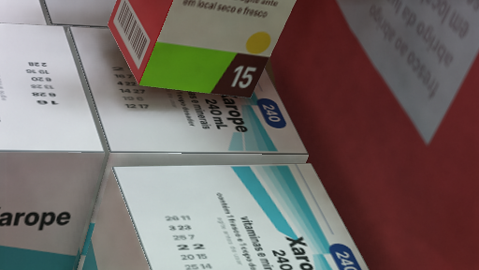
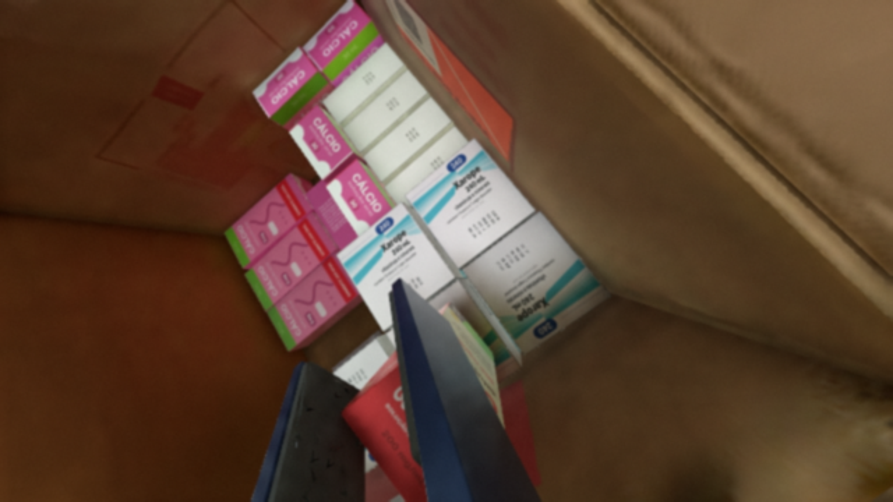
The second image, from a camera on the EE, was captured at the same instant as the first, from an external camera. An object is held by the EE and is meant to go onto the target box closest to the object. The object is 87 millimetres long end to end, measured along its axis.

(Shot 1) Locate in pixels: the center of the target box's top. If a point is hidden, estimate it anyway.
(186, 88)
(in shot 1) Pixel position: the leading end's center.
(178, 61)
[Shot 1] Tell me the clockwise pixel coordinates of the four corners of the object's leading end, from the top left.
(106, 24), (214, 40), (251, 99), (138, 86)
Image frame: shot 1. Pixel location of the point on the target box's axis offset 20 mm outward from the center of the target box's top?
(202, 37)
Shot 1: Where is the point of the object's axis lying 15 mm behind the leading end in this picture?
(195, 21)
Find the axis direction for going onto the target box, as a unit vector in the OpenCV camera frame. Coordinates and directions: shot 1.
[-0.27, 0.76, 0.59]
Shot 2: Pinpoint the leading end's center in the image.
(450, 343)
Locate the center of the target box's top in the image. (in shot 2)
(449, 349)
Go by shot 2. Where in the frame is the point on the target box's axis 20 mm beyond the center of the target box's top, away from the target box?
(441, 358)
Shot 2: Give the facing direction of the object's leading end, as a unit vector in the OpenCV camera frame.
[0.11, 0.03, 0.99]
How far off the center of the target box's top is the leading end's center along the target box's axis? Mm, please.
6.8 mm
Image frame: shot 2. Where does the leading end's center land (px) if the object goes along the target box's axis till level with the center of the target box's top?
(452, 341)
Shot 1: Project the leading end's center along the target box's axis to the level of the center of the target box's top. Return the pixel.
(173, 78)
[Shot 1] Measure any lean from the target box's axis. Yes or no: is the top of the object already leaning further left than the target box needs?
no
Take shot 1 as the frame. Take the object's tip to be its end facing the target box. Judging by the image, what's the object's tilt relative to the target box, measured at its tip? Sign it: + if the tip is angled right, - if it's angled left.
-5.1°
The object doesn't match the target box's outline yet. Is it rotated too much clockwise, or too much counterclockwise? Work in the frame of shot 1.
It's rotated too much counterclockwise.
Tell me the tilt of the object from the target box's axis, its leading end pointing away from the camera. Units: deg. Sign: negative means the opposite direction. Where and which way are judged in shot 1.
-6.4
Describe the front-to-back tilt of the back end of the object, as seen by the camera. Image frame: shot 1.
Leaning away from the camera
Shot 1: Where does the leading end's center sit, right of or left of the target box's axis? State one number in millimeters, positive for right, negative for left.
-4.8
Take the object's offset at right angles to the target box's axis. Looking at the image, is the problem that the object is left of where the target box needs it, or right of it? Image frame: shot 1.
It's left of it.
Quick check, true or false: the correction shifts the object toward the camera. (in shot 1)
True
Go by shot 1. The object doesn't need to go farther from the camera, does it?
No, it doesn't.
